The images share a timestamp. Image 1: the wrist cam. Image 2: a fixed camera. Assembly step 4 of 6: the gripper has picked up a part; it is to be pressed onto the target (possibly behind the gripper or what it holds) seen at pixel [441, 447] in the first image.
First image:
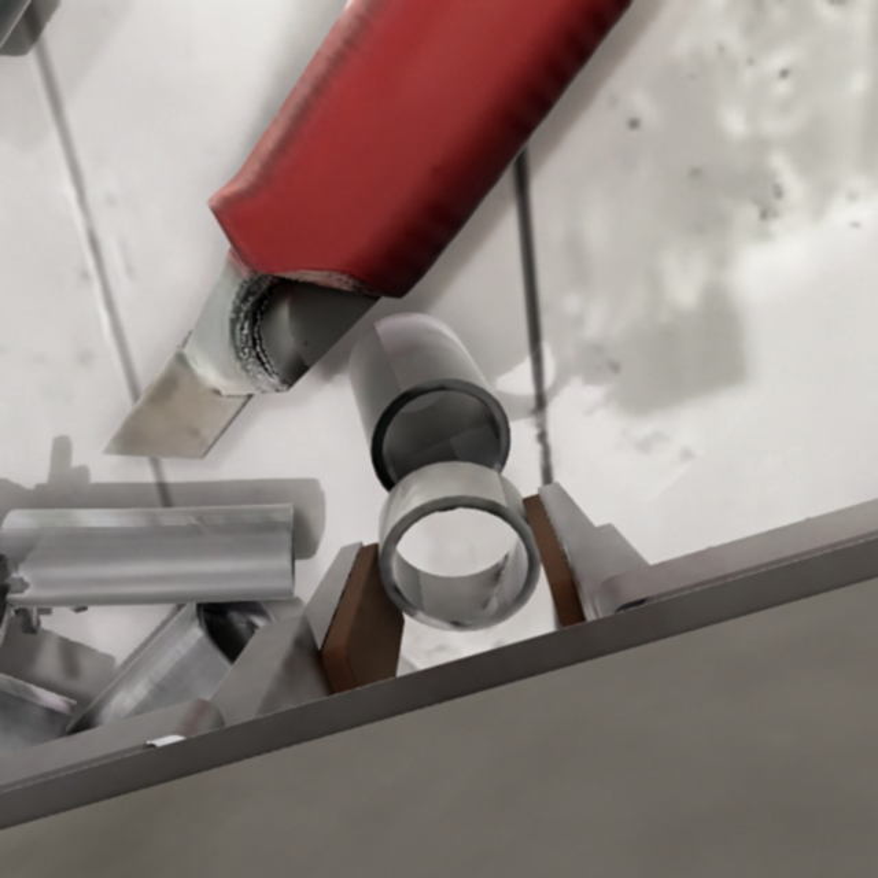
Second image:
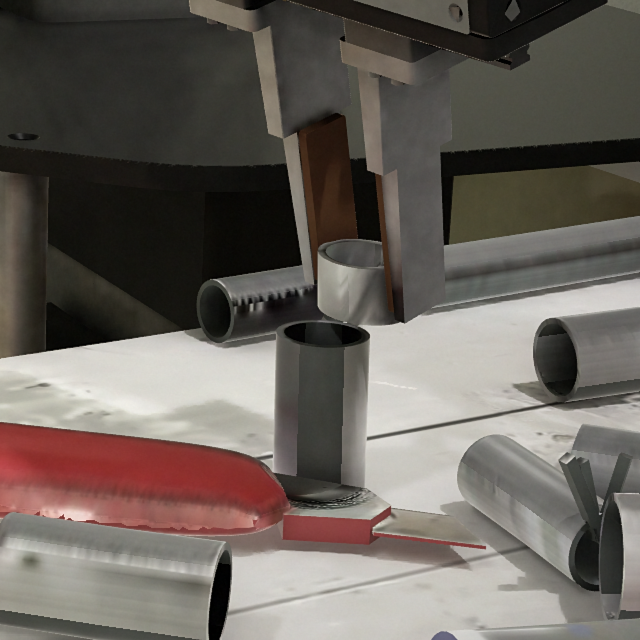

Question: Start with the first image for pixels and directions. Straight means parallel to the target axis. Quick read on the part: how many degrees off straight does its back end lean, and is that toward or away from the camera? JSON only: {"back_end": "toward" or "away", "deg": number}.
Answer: {"back_end": "toward", "deg": 4}

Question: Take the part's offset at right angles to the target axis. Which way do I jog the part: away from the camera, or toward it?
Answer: toward

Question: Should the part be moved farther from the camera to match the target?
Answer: No

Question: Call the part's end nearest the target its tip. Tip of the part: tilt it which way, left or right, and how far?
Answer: 3° to the left

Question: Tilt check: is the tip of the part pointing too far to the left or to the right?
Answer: right

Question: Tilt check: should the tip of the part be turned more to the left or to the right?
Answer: left
